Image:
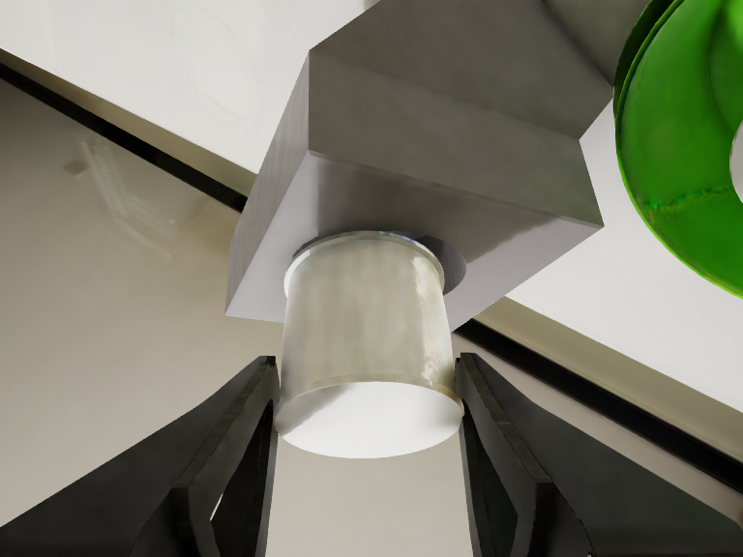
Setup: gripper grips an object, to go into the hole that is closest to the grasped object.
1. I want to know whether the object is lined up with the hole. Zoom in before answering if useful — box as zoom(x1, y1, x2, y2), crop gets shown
zoom(170, 140, 580, 550)
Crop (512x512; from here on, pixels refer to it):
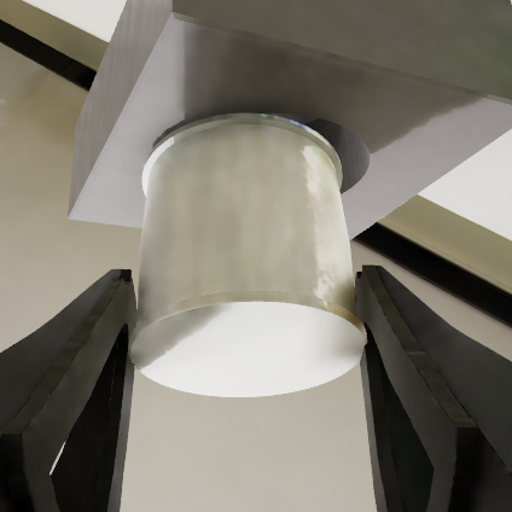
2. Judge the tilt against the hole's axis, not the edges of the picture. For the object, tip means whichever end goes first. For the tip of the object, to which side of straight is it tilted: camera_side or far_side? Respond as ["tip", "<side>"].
["tip", "far_side"]
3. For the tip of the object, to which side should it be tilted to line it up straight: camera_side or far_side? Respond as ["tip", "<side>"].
["tip", "camera_side"]
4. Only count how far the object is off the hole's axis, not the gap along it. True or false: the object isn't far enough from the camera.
True
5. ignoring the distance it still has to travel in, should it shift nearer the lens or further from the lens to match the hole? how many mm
further from the lens, 4.4 mm
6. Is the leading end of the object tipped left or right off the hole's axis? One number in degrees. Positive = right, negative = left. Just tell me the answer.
0
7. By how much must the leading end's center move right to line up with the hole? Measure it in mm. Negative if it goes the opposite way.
+5.8
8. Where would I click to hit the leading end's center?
(242, 179)
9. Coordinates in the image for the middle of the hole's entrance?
(265, 170)
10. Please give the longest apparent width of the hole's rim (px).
210
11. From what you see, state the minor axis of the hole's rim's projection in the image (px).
99
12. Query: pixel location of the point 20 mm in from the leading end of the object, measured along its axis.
(244, 248)
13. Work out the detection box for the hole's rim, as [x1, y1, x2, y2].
[160, 113, 370, 213]
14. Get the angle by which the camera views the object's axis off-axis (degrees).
53
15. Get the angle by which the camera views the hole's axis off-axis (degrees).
62
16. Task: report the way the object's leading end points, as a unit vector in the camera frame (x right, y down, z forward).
[-0.03, -0.79, 0.62]
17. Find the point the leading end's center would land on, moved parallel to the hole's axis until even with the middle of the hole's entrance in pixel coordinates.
(241, 163)
